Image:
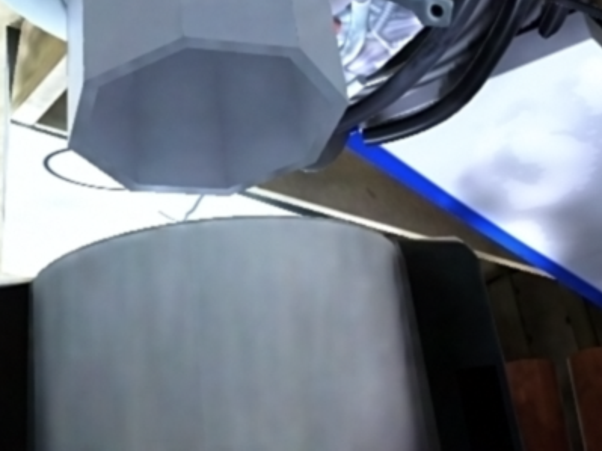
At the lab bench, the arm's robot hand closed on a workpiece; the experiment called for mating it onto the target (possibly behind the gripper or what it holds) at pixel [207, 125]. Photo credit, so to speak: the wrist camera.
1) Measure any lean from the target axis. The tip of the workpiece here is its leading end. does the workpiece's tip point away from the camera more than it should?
no

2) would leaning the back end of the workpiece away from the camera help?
no

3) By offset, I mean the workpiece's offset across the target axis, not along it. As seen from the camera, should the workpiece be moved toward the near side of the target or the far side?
near

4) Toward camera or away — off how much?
2.2 mm away from the camera.
